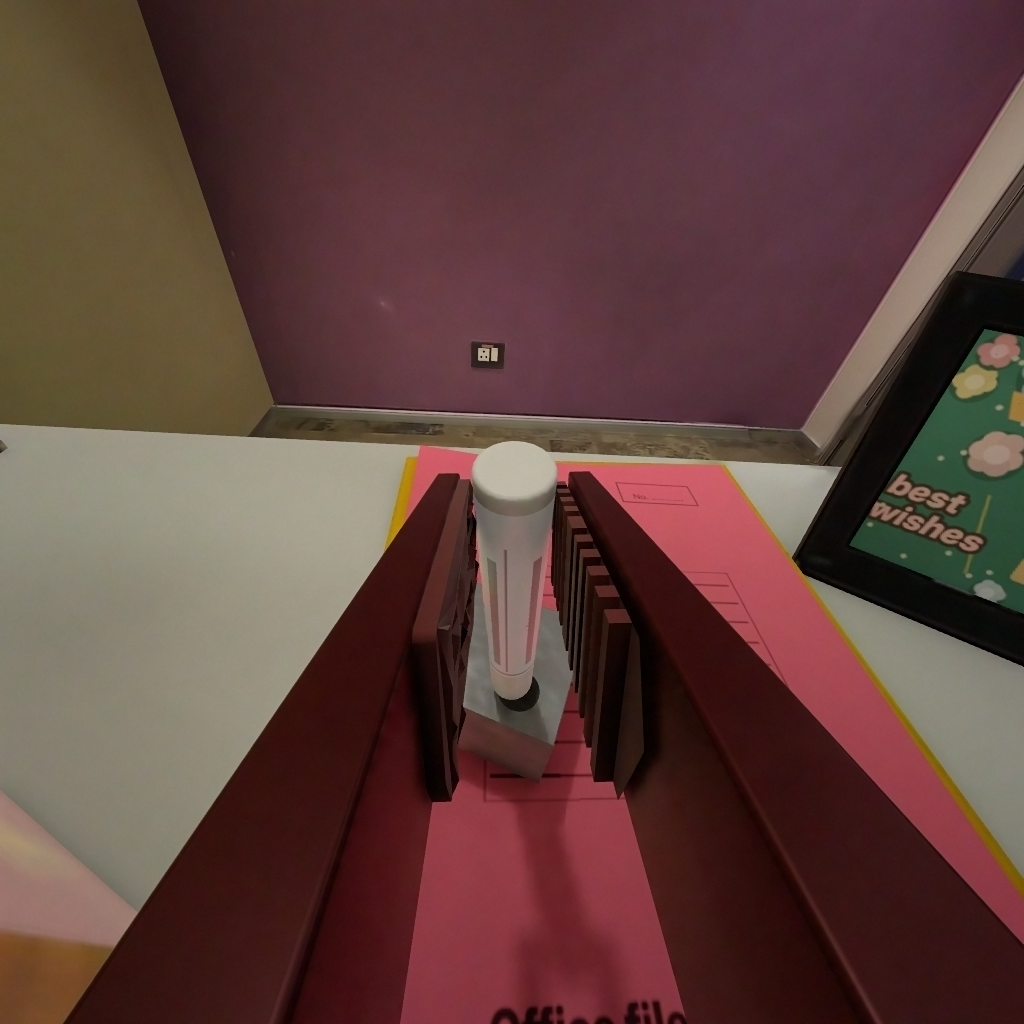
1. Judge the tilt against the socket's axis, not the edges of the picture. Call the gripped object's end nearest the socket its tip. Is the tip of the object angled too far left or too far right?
Too far right

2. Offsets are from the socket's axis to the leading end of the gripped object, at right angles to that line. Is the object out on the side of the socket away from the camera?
Yes

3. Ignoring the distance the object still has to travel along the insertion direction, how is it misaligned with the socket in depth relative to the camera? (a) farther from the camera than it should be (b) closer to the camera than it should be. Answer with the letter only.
a

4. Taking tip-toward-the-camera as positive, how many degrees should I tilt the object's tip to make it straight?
8 degrees

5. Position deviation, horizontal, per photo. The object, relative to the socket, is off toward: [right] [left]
Left
